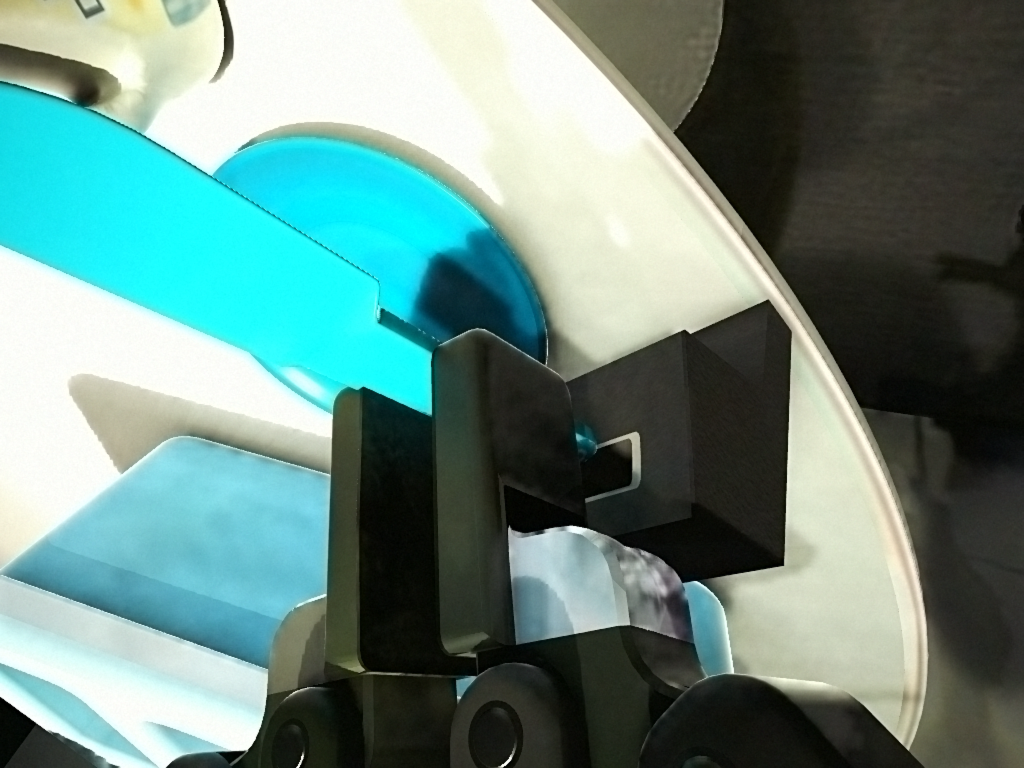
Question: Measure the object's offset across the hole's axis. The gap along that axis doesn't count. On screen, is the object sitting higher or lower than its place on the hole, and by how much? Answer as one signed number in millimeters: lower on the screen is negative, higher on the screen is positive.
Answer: +1.6 mm
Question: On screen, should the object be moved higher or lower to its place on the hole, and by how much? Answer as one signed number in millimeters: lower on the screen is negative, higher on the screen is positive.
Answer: -1.6 mm
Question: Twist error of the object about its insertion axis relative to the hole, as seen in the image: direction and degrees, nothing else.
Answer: counterclockwise 7.4°
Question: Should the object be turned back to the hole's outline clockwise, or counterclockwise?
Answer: clockwise
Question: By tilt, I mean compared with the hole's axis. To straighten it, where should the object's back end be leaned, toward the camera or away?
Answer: It should be leaned away from the camera.
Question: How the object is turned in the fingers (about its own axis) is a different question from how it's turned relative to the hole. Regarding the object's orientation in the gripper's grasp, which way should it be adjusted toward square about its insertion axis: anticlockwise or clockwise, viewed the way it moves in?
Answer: Clockwise
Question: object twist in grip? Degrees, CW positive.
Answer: -2.1°
